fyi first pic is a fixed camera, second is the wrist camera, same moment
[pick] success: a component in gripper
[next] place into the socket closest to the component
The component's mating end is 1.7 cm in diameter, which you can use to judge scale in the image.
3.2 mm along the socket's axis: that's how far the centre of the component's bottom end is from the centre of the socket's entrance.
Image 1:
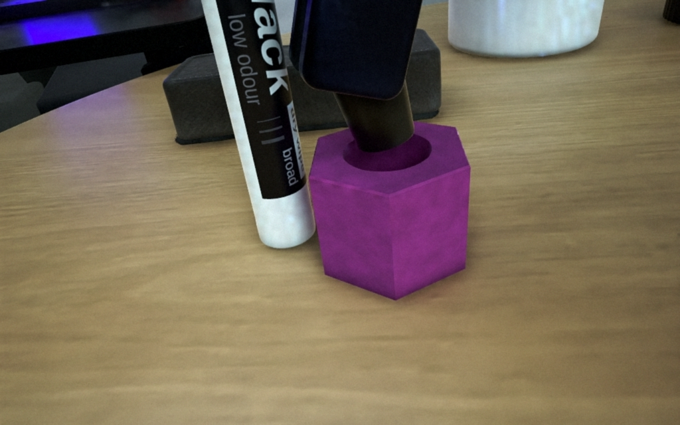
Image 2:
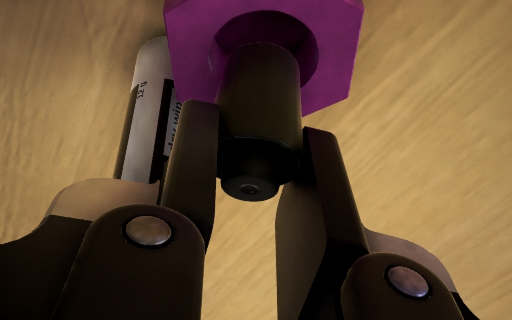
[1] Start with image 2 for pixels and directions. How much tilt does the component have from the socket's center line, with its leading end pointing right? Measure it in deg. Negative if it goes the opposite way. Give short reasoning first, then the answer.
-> Leading end at (262,68)
20 mm back along its center line: (253,152)
If it were straight, that would be at (266,139)
The difference has a component of 13.8 px left
At about 5.62 px/mm, that's 13.8 / 5.62 = 2.5 mm
Its rear end leans asin(2.5 / 20) = 7° that way, so its leading end points right
Answer: 7
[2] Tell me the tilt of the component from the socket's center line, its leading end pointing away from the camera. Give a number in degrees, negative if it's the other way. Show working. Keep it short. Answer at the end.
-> Leading end at (262,68)
20 mm back along its center line: (253,152)
If it were straight, that would be at (266,139)
The difference has a component of 14.1 px away from the camera
At about 3.88 px/mm, that's 14.1 / 3.88 = 3.6 mm
Its rear end leans asin(3.6 / 20) = 10° that way, so its leading end points toward the camera
Answer: -10
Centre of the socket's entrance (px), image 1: (386,149)
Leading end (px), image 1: (385,137)
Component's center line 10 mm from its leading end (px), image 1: (374,101)
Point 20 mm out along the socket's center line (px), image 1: (382,72)
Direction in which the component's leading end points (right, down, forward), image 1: [0.33, 0.80, 0.51]
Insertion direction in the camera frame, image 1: [0.11, 0.83, 0.55]
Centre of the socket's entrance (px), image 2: (263,59)
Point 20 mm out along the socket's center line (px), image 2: (267,127)
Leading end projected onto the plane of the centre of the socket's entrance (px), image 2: (261,58)
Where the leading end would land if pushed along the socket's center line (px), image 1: (386,149)
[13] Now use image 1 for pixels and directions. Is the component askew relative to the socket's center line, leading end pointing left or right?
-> Right
